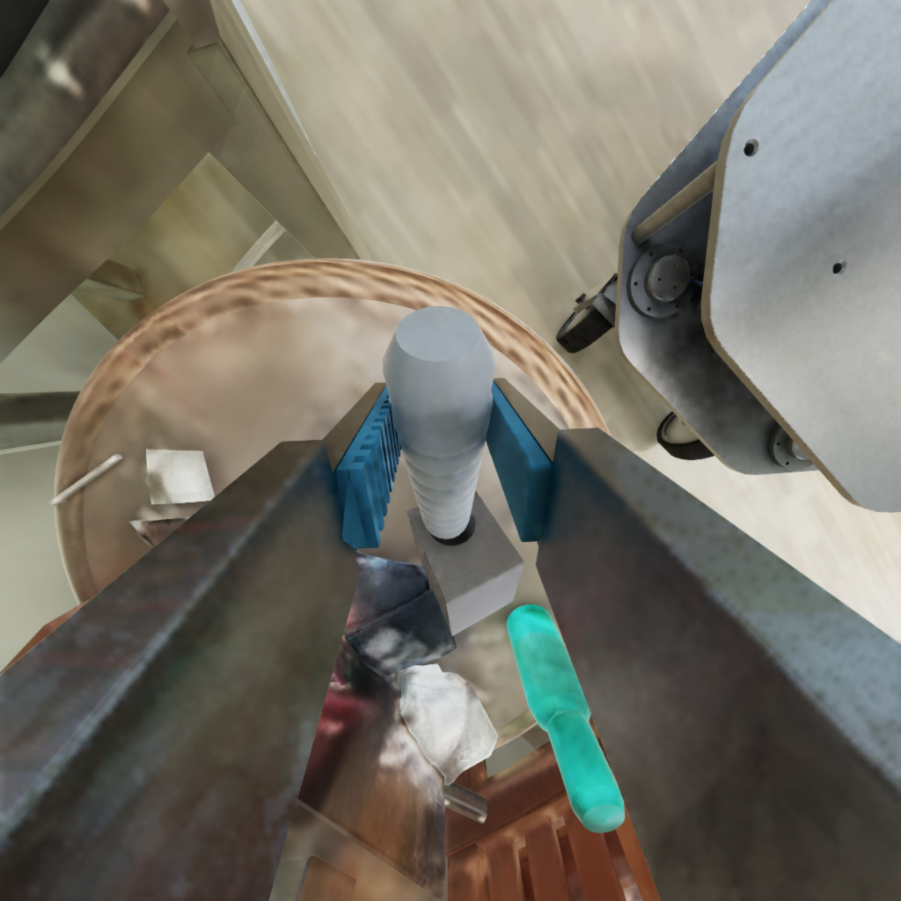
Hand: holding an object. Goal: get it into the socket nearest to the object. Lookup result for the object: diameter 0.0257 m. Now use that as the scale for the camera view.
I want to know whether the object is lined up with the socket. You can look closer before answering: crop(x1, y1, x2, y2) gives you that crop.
crop(360, 370, 600, 610)
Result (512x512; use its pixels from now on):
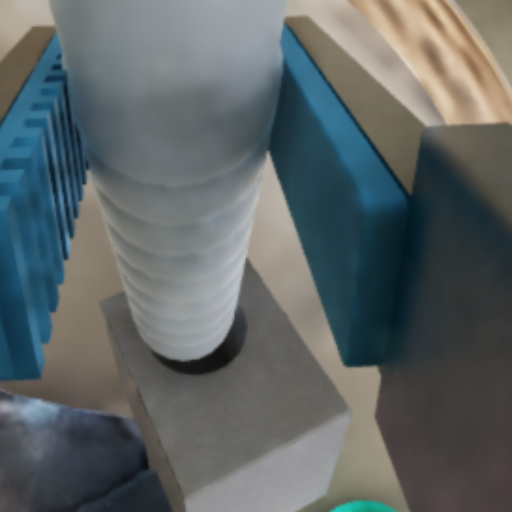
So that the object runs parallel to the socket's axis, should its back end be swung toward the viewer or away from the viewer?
Away
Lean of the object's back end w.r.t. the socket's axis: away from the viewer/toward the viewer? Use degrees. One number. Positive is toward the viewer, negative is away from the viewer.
16
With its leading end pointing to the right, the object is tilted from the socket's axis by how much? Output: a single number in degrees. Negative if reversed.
-1
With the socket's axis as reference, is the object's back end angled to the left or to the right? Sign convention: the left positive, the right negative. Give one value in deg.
-1
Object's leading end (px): (184, 311)
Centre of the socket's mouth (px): (196, 326)
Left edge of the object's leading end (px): (135, 316)
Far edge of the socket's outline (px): (191, 284)
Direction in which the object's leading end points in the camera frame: [0.00, 0.50, 0.87]
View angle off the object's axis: 17°
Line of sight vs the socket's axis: 31°
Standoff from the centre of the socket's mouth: 0.77 cm
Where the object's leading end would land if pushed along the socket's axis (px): (185, 327)
